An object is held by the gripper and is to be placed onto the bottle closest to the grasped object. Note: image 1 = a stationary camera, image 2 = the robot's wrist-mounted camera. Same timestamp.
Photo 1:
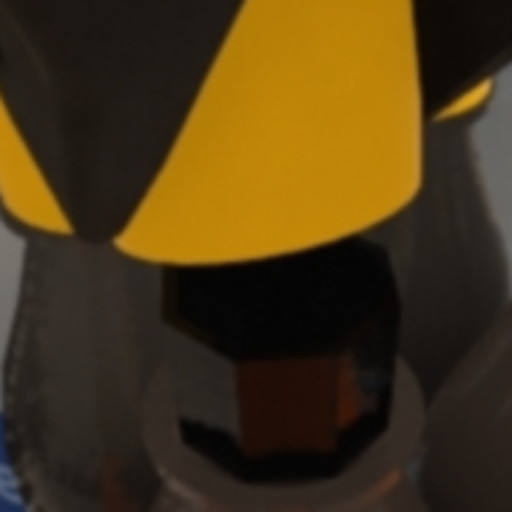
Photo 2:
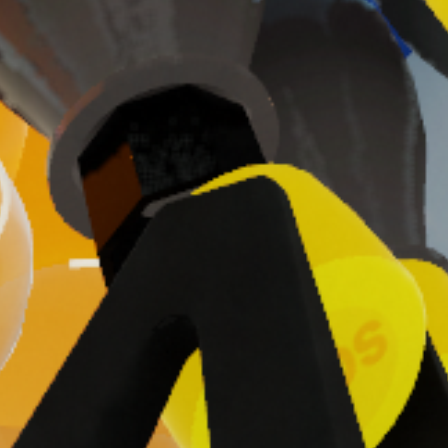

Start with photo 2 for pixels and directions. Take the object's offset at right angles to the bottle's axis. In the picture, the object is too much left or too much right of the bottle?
Too much right
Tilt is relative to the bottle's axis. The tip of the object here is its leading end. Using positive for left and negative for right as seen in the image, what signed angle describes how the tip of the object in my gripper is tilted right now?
14.1°
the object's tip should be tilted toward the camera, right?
yes
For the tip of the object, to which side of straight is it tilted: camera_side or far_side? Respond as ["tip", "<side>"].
["tip", "far_side"]
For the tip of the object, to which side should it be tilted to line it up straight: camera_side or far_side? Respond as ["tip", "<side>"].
["tip", "camera_side"]
